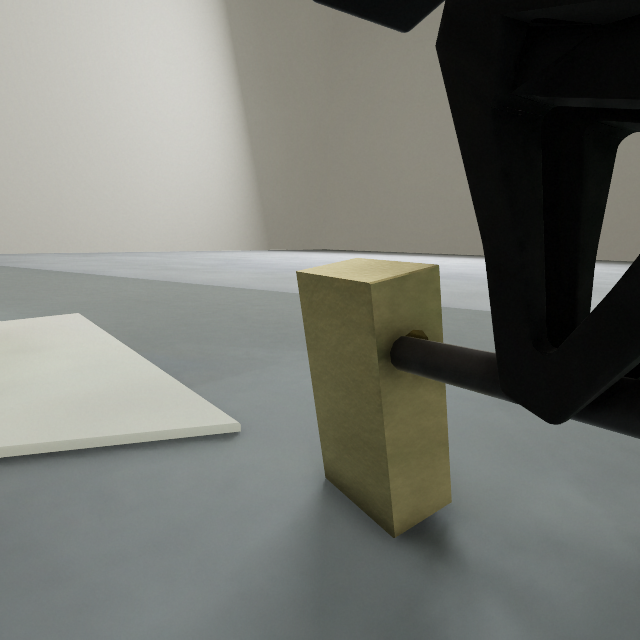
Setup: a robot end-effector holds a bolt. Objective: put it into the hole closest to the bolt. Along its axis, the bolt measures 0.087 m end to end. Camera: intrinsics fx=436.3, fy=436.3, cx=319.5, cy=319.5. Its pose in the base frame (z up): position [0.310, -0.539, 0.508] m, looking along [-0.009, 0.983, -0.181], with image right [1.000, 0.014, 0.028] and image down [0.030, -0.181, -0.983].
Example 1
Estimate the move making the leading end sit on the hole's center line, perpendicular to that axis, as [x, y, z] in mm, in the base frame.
[5.2, 3.3, 0.4]
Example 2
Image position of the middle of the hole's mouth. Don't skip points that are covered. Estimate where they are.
[414, 348]
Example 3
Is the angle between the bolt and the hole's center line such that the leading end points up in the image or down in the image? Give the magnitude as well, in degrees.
4 degrees down
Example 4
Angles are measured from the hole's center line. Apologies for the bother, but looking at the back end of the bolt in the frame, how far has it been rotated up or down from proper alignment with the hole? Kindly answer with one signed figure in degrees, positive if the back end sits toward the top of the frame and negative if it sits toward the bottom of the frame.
+4°
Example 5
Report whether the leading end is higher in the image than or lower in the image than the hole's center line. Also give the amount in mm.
2.4 mm lower
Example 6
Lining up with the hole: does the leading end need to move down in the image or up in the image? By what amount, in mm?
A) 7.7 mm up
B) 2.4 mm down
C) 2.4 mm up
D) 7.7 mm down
C
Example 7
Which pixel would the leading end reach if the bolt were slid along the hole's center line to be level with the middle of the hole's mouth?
[400, 351]
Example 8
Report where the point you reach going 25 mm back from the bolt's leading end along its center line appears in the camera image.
[467, 368]
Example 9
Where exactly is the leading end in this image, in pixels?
[403, 353]
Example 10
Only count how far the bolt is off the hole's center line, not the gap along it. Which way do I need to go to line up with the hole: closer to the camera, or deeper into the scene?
Deeper into the scene.
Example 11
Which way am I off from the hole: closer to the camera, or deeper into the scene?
Closer to the camera.
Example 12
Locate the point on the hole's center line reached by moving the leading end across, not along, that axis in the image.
[417, 349]
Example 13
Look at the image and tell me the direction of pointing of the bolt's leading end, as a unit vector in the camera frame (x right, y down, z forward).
[-0.53, -0.10, 0.84]
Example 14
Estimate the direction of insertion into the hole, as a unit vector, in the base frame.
[-0.53, 0.85, 0.00]
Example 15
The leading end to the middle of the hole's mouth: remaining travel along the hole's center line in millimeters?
1.4 mm
